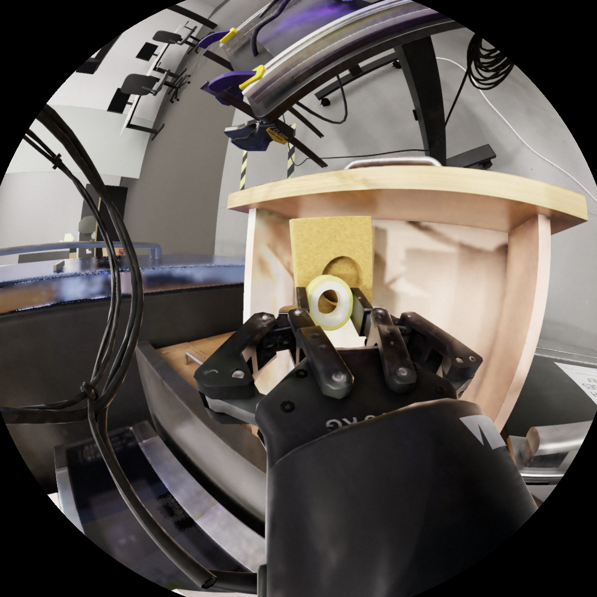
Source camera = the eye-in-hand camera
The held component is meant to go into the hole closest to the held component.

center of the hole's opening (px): (342, 281)
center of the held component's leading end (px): (326, 300)
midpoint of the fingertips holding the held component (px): (326, 299)
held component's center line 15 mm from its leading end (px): (330, 304)
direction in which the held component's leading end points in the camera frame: [-0.06, -0.19, 0.98]
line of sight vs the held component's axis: 16 degrees
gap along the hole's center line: 11.0 mm
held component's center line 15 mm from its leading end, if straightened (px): (331, 307)
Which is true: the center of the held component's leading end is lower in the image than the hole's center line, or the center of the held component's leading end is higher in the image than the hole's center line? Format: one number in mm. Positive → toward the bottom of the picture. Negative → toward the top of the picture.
12.1
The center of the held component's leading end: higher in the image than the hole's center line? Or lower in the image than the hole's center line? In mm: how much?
lower, 12.1 mm
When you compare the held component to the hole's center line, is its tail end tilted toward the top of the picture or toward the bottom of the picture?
up
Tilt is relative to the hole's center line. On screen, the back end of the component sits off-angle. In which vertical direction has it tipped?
Up
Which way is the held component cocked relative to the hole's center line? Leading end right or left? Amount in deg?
right, 4 degrees
